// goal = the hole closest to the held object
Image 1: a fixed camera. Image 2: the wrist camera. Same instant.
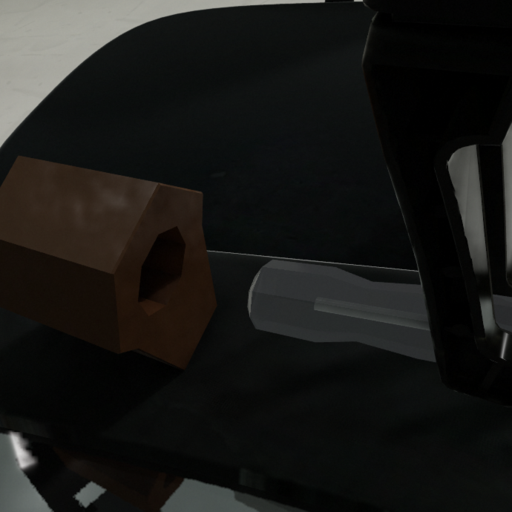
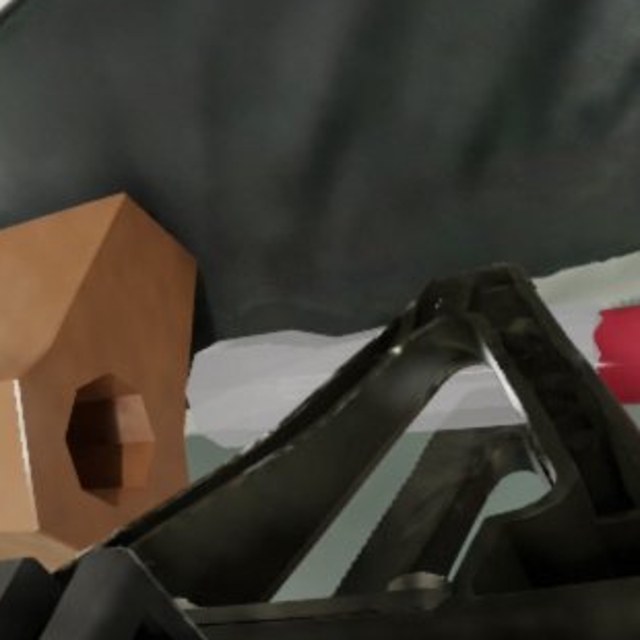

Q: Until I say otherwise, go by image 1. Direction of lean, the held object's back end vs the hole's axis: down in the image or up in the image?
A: Up

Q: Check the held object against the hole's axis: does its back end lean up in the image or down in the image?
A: Up

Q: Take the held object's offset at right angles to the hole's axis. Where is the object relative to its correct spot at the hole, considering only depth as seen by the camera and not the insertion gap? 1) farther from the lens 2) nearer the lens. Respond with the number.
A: 1

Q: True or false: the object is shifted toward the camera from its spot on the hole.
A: False

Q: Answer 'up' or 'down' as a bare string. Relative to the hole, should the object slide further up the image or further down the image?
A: down

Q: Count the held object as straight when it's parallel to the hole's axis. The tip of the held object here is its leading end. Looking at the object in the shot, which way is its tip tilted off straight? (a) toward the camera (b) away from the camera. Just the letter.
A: b

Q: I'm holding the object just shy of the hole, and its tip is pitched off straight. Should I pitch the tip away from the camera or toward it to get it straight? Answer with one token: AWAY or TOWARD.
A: TOWARD

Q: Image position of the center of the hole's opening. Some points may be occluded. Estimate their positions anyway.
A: (162, 271)

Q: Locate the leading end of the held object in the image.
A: (255, 293)

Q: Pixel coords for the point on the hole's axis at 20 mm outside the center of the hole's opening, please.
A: (236, 293)

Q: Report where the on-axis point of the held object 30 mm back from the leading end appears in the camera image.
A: (395, 317)

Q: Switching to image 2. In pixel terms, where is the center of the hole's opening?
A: (112, 439)

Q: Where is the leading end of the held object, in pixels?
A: (212, 394)

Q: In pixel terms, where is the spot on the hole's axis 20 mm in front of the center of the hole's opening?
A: (205, 431)

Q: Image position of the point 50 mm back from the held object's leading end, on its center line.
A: (505, 367)

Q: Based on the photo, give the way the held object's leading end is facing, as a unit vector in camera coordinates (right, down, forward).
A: [-0.80, 0.08, 0.59]

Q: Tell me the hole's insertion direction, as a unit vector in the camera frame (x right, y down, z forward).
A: [-0.86, 0.11, 0.50]

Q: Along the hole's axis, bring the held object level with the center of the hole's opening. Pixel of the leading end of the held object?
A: (105, 407)

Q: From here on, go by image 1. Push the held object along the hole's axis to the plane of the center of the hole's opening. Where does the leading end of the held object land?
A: (173, 269)
